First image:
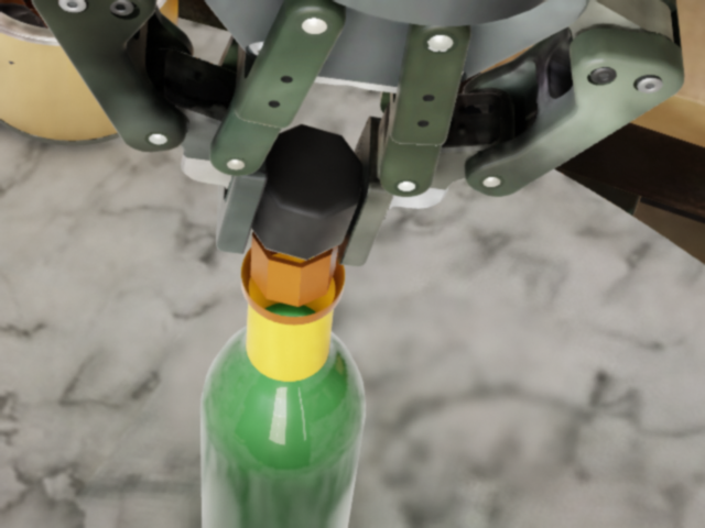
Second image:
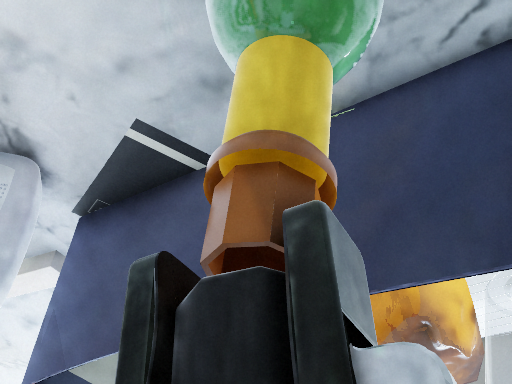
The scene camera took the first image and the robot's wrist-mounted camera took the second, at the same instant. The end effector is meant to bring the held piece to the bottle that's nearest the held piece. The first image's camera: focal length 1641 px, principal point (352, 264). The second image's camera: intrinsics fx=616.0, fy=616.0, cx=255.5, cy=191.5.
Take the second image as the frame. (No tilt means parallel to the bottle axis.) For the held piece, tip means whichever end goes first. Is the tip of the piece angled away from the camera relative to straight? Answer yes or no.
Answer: yes

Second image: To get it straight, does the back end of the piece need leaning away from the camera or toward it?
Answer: Away from the camera

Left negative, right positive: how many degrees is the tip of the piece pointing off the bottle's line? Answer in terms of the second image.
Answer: -8°

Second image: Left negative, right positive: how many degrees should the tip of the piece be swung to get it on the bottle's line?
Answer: 8°
